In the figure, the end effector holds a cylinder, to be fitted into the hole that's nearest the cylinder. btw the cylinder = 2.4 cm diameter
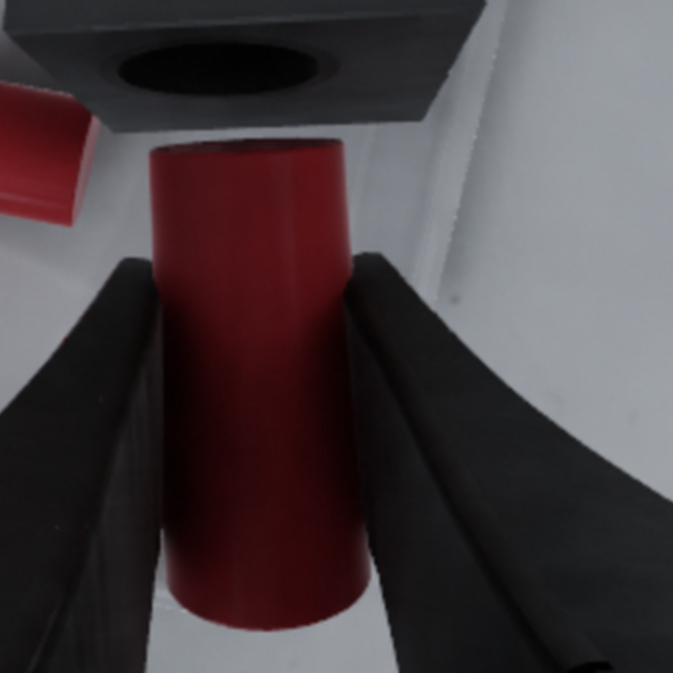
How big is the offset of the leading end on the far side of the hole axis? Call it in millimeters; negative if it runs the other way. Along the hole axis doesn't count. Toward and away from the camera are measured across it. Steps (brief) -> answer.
Leading end at [246, 144], hole at [219, 72]
Gap along the axis ≈ 8.4 mm
Pushed straight in, it lands at [244, 77]
Its miss has a component of 5.8 px to the far side
Scale that way ≈ 2.05 px/mm
Offset = 5.8 / 2.05 = 2.8 mm
Answer: 2.8
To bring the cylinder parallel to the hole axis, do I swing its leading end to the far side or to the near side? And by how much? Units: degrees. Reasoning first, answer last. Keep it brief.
If it were straight, the cylinder would be seen about 80° from end-on
It's seen about 94° from end-on
Its tail end leans 94 - 80 = 14° to the far side, so its leading end points to the near side
Answer: far side, 14°
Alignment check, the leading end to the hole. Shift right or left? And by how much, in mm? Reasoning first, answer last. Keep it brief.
Leading end at [246, 144], hole at [219, 72]
Gap along the axis ≈ 8.4 mm
Pushed straight in, it lands at [244, 77]
Its miss has a component of 24.8 px right
Scale that way ≈ 8.03 px/mm
Offset = 24.8 / 8.03 = 3.1 mm
Answer: left, 3.1 mm
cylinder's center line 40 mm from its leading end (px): [263, 489]
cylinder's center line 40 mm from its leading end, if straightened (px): [257, 518]
